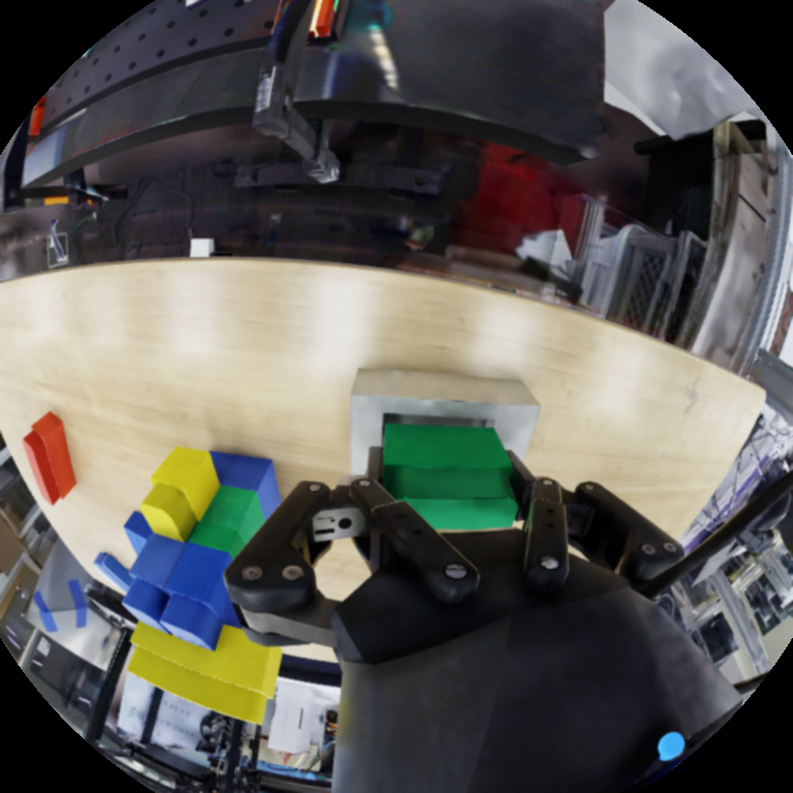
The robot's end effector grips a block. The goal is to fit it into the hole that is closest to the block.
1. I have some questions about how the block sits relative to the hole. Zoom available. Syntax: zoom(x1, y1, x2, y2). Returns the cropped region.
zoom(330, 360, 560, 590)
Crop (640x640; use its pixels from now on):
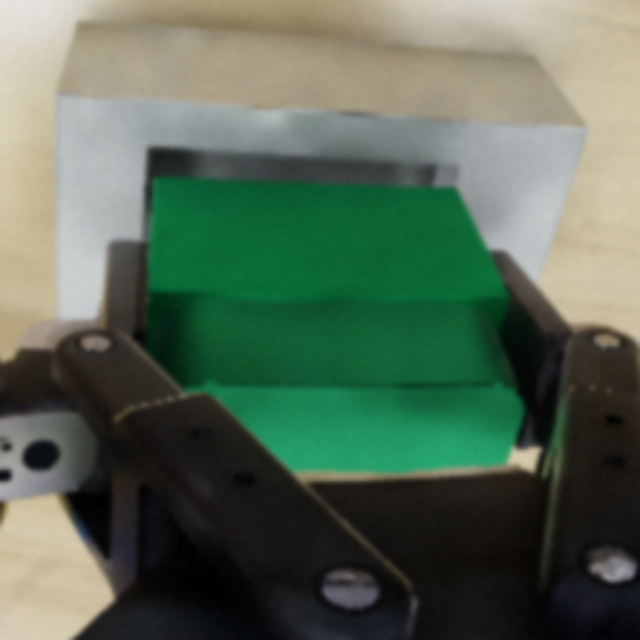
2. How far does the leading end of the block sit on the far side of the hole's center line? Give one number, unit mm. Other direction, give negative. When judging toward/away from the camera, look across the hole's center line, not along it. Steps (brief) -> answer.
Leading end at [301, 246], hole at [297, 224]
Gap along the axis ≈ 5.6 mm
Pushed straight in, it lands at [299, 230]
Its miss has a component of 6.6 px further from the camera
Scale that way ≈ 3.75 px/mm
Offset = 6.6 / 3.75 = 1.8 mm
Answer: 1.8
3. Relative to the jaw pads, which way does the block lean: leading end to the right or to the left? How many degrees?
1° right
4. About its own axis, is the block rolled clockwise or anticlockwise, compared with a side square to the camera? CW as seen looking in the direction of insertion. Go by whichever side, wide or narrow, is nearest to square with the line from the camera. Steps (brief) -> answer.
Across its leading end, its midline runs from [151, 240] to [445, 249]
Square to the camera, that would run from [155, 273] to [447, 216]
So it's rolled about 15° clockwise
Answer: Clockwise
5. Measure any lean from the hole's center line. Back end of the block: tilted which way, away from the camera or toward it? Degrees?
Toward the camera, 3°
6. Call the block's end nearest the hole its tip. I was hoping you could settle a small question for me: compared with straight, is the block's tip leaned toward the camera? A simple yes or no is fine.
No
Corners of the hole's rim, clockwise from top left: [146, 145], [461, 165], [426, 291], [139, 277]
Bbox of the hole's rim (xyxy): [139, 145, 461, 291]
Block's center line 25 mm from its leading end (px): [315, 320]
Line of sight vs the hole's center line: 36°
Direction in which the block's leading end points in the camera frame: [0.01, -0.42, 0.91]
